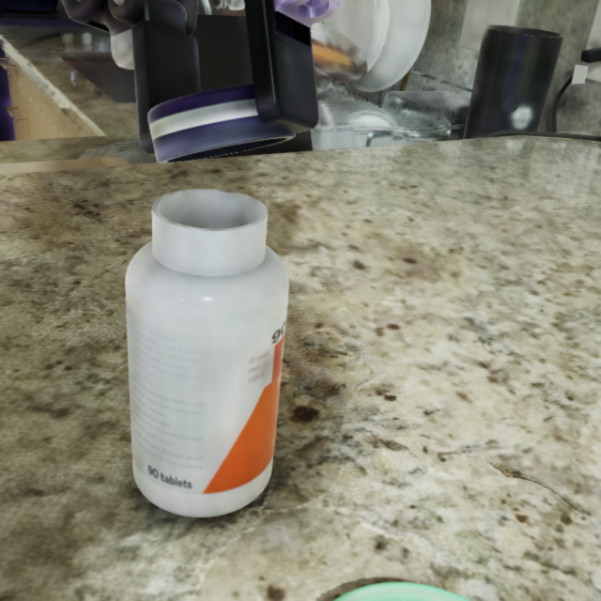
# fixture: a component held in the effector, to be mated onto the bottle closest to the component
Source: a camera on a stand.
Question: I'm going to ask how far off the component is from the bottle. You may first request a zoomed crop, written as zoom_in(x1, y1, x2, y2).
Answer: zoom_in(120, 30, 350, 260)
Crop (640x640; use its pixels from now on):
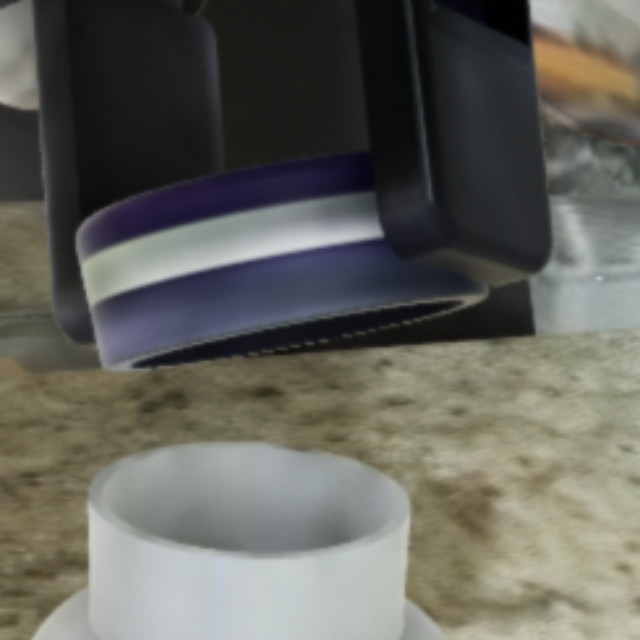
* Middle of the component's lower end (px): [298, 335]
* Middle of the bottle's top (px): [251, 495]
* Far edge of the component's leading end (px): [311, 344]
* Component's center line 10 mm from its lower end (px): [277, 235]
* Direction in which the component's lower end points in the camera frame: [0.19, 0.97, 0.18]
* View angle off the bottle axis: 69°
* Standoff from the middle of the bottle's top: 18 mm
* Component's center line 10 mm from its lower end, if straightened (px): [302, 236]
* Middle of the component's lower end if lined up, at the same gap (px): [255, 332]

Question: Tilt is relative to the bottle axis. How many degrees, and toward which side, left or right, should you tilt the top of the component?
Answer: 14 degrees, right

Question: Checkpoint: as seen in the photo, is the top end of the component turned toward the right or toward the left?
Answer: left

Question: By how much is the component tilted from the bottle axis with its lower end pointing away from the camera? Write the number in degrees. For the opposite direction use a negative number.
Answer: -20

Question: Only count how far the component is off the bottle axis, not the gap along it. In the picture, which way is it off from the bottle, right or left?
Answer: right

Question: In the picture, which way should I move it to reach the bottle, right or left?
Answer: left

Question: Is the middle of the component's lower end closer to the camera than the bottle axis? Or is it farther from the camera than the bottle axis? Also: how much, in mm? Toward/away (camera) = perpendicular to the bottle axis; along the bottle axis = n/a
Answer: 0 mm

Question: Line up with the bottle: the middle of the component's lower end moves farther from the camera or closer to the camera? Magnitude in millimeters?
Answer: 0 mm
